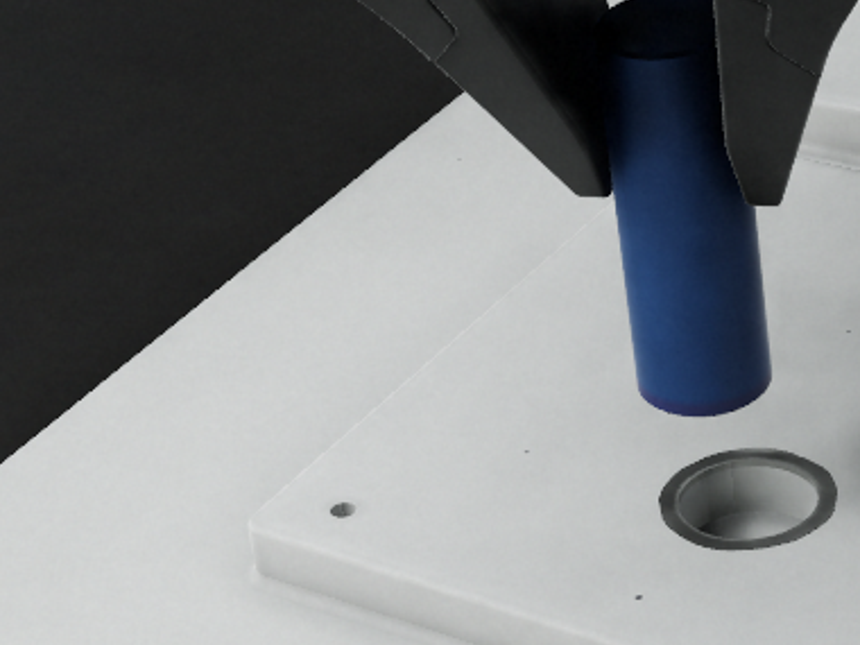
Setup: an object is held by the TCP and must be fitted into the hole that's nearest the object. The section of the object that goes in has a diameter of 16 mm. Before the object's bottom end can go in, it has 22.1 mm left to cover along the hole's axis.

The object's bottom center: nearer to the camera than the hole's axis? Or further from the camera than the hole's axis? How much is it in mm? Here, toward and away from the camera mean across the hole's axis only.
Nearer, 6.7 mm

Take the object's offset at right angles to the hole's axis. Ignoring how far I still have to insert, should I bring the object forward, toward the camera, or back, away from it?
I should bring it back.

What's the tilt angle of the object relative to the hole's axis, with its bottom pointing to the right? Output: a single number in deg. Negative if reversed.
0.2

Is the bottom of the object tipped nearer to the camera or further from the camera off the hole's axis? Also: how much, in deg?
Further, 1.2°

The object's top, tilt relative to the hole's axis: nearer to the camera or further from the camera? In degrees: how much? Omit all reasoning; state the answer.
Nearer, 1.2°
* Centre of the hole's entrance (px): x=747, y=499
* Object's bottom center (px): x=704, y=381
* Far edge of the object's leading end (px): x=701, y=345
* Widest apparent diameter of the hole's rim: 140 px
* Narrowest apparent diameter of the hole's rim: 78 px
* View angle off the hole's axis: 55.4°
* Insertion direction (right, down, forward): [0.17, 0.85, 0.50]
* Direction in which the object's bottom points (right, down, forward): [0.18, 0.84, 0.52]
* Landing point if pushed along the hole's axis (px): x=719, y=532
